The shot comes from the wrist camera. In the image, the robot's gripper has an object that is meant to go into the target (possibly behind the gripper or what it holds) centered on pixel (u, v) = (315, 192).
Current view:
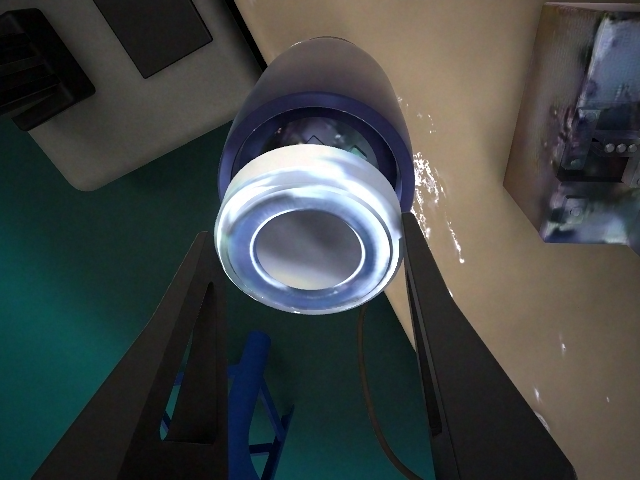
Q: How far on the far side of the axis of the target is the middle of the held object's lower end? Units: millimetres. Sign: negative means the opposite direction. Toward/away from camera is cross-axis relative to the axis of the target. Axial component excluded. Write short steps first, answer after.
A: Leading end at (311, 224), target at (315, 192)
Gap along the axis ≈ 17.7 mm
Pushed straight in, it lands at (313, 202)
Its miss has a component of 9.7 px further from the camera
Scale that way ≈ 2.49 px/mm
Offset = 9.7 / 2.49 = 3.9 mm
Answer: 3.9
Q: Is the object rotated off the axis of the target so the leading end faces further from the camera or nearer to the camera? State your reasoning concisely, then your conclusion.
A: Leading end at (311, 224)
10 mm back along its center line: (309, 243)
If it were straight, that would be at (309, 239)
The difference has a component of 4.5 px further from the camera
At about 2.71 px/mm, that's 4.5 / 2.71 = 1.7 mm
Its back end leans asin(1.7 / 10) = 10° that way, so its leading end points nearer to the camera
Answer: Nearer
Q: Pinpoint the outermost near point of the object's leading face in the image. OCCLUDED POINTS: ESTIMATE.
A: (320, 144)
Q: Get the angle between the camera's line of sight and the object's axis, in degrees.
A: 38
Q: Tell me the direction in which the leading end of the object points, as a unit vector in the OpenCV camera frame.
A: [0.04, -0.64, 0.77]
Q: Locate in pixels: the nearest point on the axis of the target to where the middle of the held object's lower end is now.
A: (313, 214)
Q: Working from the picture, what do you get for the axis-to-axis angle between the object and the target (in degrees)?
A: 10
